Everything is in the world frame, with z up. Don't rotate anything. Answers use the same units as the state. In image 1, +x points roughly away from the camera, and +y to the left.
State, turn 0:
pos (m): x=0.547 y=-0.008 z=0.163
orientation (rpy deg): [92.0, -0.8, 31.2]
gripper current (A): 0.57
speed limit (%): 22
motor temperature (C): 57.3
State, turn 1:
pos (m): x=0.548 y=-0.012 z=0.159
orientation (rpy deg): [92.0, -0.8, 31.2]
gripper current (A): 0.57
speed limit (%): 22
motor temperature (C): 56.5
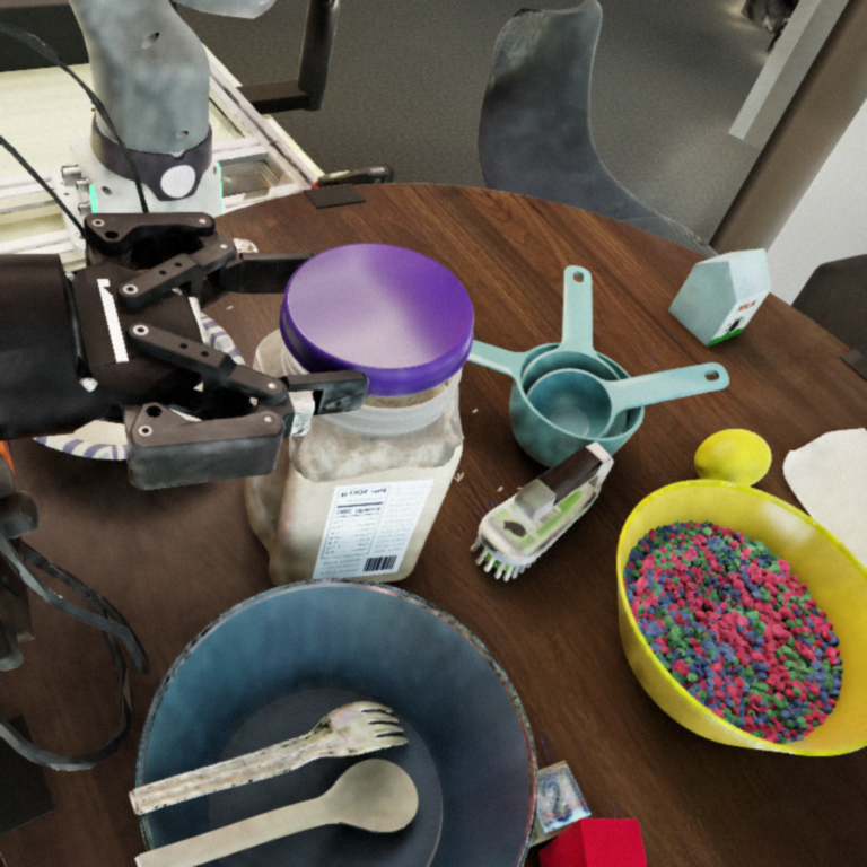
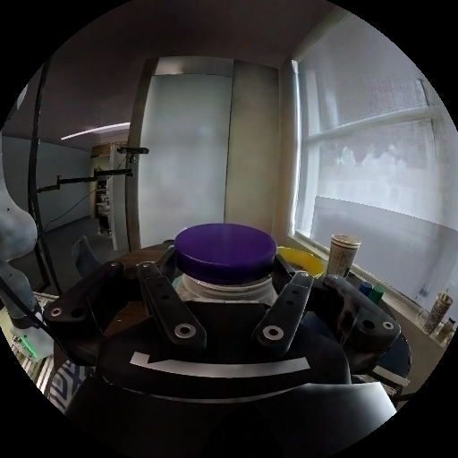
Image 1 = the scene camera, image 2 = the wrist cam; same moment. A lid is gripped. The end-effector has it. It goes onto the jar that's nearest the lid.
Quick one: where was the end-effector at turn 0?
x=0.547 y=-0.008 z=0.163
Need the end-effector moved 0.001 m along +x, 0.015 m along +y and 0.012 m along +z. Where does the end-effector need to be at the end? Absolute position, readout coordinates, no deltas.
x=0.549 y=0.003 z=0.171
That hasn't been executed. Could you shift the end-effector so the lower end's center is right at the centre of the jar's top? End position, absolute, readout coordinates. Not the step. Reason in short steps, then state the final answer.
Now at x=0.548 y=-0.012 z=0.159
Move by x=-0.005 y=-0.002 z=-0.008
x: 0.548 - 0.005 = 0.543
y: -0.012 - 0.002 = -0.014
z: 0.159 - 0.008 = 0.151
So: x=0.543 y=-0.014 z=0.151
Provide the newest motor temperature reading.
56.5 C
